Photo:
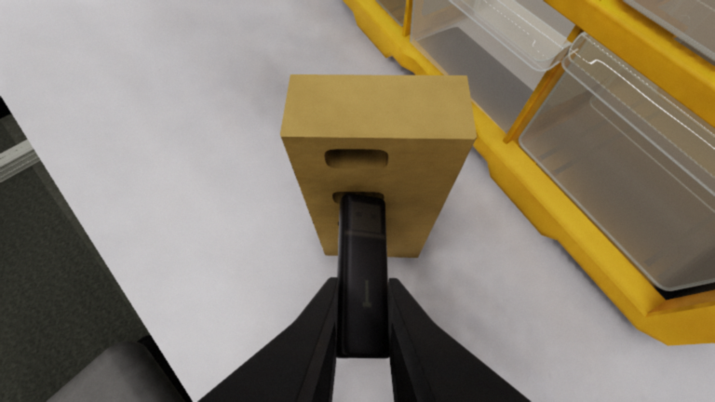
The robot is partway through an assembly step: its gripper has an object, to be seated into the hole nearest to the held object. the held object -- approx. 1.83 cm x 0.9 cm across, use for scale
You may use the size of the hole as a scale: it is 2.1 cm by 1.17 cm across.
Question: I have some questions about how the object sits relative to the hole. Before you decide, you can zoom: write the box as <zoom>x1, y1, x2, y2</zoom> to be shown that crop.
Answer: <zoom>280, 100, 540, 360</zoom>
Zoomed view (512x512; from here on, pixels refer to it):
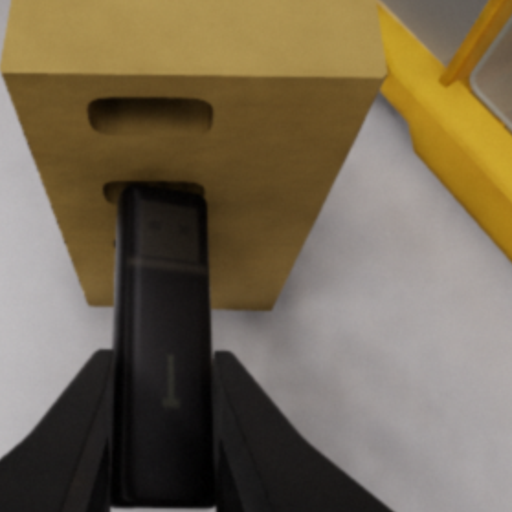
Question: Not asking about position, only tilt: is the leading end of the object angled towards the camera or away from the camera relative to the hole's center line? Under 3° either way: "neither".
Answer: neither
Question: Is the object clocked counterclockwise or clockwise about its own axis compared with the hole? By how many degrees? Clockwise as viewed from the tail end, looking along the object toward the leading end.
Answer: Clockwise, 21°
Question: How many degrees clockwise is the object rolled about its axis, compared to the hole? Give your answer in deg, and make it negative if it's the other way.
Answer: 21
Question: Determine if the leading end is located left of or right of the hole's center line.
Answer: Right
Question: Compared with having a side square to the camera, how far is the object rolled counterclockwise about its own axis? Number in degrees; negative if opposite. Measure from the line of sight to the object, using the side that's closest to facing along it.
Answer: -20
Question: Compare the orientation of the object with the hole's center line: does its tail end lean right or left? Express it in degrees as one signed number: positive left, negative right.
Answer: -2
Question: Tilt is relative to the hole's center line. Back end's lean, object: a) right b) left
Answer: a
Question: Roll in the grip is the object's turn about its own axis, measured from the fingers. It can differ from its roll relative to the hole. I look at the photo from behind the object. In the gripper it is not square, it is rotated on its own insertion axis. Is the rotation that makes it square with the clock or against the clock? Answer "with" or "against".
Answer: against
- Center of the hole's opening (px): (153, 194)
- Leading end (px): (162, 195)
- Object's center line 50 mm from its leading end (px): (162, 454)
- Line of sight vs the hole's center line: 63°
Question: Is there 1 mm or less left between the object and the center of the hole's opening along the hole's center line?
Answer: Yes
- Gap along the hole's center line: 0 mm
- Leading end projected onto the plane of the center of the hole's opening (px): (162, 193)
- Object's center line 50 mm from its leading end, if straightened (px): (154, 454)
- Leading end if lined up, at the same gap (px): (153, 196)
